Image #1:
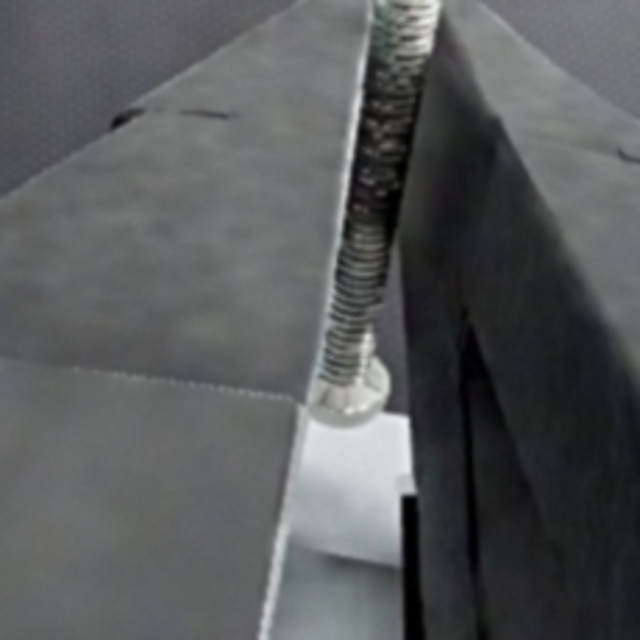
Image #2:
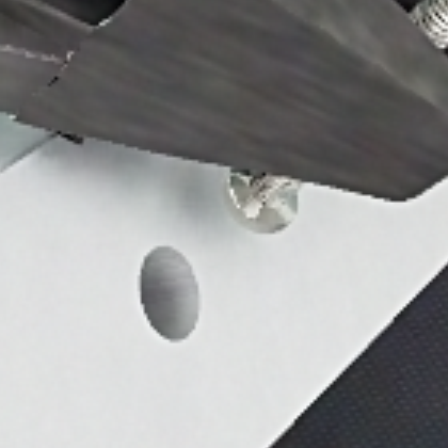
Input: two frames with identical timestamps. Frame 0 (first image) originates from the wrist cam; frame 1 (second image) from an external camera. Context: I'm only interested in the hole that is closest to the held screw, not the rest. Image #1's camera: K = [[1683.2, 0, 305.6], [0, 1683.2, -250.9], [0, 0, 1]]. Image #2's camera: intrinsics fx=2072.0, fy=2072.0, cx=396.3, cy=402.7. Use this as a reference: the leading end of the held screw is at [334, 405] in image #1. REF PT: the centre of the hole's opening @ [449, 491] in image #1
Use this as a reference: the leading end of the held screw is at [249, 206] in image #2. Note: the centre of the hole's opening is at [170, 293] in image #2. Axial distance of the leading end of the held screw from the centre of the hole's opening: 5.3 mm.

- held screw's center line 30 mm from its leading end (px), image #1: [404, 26]
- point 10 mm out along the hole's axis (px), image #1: [464, 344]
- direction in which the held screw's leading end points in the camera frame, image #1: [-0.14, 0.93, 0.33]
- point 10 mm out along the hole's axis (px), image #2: [263, 275]
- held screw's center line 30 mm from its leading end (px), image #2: [443, 15]
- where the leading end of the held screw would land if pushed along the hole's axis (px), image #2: [201, 216]
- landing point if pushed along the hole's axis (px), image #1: [325, 484]
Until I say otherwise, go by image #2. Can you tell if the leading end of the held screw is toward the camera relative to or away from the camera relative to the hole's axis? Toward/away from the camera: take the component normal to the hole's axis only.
away
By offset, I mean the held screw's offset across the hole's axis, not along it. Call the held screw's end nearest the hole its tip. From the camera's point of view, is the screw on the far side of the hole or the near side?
The far side
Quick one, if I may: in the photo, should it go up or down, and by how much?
Down, 6 mm
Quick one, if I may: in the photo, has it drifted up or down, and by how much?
Up, 6 mm
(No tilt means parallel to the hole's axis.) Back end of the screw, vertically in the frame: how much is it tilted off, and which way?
21.4°, up
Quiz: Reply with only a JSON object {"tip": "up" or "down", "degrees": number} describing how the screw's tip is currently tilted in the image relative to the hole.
{"tip": "down", "degrees": 21.4}
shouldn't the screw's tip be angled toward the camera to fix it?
yes
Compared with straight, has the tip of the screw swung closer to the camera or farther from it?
farther
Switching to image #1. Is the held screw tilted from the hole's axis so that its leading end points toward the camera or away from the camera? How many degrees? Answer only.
away, 26.2°
